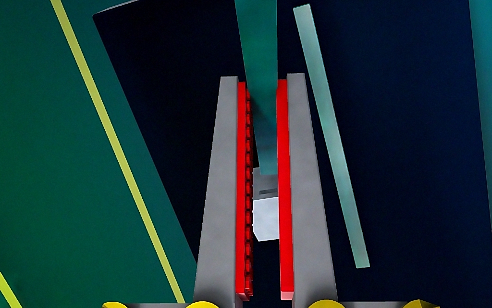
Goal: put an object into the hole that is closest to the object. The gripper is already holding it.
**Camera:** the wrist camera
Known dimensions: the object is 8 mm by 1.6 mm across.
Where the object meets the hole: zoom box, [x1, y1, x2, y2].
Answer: [220, 120, 320, 220]
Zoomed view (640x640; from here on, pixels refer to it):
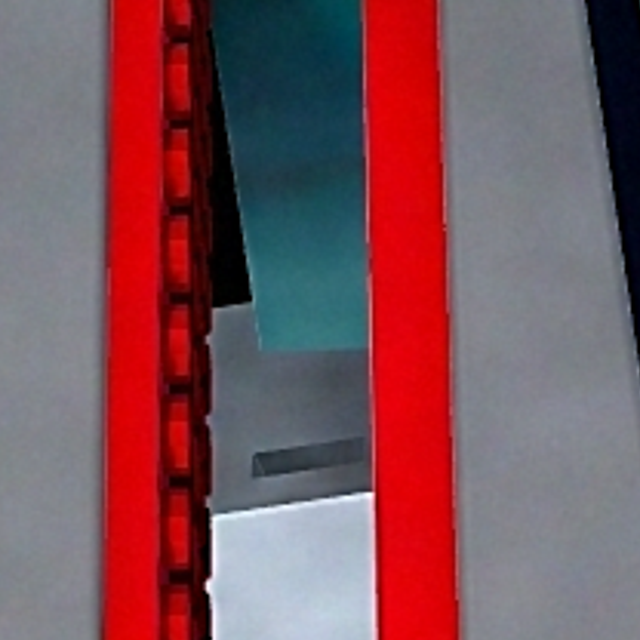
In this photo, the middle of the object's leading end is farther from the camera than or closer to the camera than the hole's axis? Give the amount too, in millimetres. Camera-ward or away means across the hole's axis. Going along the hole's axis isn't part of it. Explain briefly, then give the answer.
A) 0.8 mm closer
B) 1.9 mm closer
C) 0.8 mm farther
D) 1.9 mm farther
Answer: Leading end at [315, 339], hole at [307, 457]
Gap along the axis ≈ 12.7 mm
Pushed straight in, it lands at [365, 450]
Its miss has a component of 17.9 px closer to the camera
Scale that way ≈ 9.62 px/mm
Offset = 17.9 / 9.62 = 1.9 mm
Final answer: B
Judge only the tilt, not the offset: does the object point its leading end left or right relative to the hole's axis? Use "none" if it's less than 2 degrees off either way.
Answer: left
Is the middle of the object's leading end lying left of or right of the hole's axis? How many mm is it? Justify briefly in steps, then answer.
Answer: Leading end at [315, 339], hole at [307, 457]
Gap along the axis ≈ 12.7 mm
Pushed straight in, it lands at [365, 450]
Its miss has a component of 55.9 px right
Scale that way ≈ 13.27 px/mm
Offset = 55.9 / 13.27 = 4.2 mm
Final answer: 4.2 mm right
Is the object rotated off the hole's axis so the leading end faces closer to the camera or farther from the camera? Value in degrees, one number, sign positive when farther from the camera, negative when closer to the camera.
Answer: 33
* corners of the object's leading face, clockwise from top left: [259, 330], [370, 327], [371, 348], [260, 352]
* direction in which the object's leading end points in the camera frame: [0.07, 0.28, 0.96]
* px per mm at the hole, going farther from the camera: 9.6
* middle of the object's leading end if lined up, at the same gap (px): [255, 348]
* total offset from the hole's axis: 4.6 mm
